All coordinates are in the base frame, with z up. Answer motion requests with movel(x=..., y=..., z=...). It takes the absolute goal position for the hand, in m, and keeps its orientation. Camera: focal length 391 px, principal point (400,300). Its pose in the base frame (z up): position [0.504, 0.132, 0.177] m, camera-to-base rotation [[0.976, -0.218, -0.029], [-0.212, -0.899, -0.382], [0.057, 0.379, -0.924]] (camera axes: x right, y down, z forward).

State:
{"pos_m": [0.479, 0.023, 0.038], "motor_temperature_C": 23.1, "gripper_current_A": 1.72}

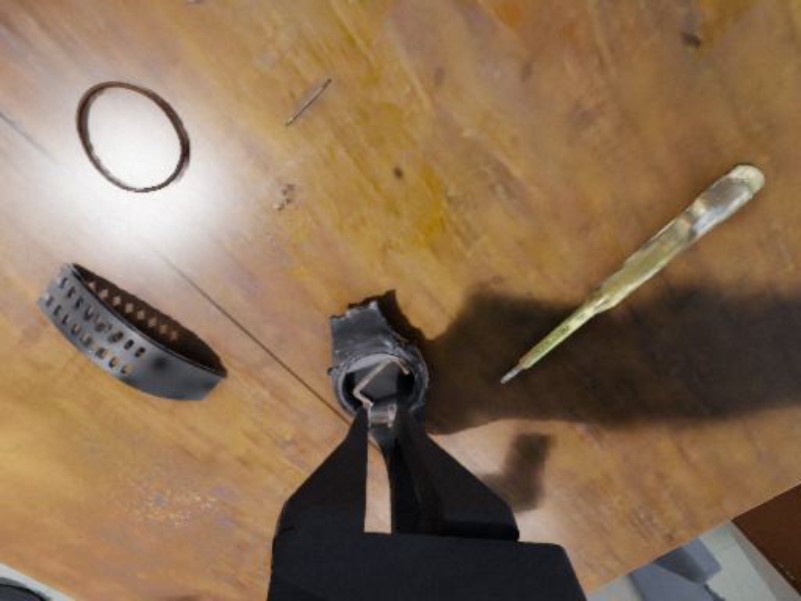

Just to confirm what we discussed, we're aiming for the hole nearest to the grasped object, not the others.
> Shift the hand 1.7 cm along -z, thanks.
movel(x=0.479, y=0.023, z=0.021)
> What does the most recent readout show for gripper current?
1.72 A
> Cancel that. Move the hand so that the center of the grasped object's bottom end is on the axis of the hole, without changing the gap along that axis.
movel(x=0.479, y=0.021, z=0.038)
